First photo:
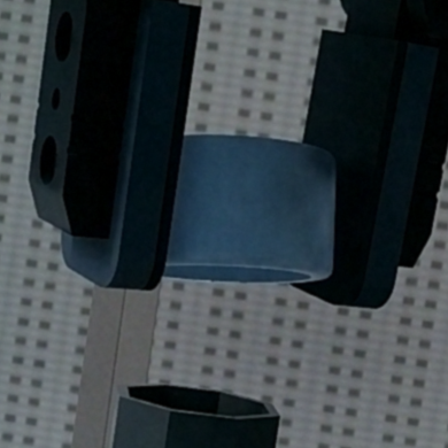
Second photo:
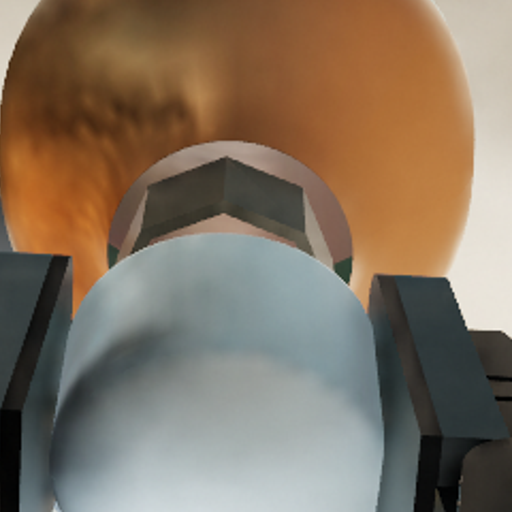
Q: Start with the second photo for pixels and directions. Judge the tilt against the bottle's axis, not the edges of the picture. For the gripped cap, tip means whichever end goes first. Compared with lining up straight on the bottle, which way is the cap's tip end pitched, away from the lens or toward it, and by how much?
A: Toward the lens, 12.1°
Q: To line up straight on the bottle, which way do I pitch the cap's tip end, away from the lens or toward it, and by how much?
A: Away from the lens, 12.1°
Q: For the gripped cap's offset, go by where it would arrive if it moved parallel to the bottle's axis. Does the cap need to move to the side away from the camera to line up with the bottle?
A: Yes
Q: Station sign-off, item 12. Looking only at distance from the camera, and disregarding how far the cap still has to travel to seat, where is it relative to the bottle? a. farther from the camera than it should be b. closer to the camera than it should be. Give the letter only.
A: b
